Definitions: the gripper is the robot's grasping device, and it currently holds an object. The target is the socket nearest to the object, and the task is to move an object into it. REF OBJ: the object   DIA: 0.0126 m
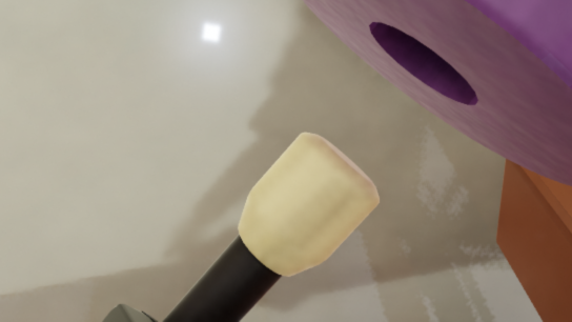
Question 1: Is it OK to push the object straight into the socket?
Not yet. Tilt the object's back end 3° to the right and 3° nearer to the camera, pivoting on its leading end. Then slide it straight in.
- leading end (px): (347, 159)
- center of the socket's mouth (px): (421, 64)
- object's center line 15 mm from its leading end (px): (267, 246)
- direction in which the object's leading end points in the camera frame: [0.65, -0.75, -0.12]
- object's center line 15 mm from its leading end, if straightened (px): (271, 252)
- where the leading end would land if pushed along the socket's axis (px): (423, 65)
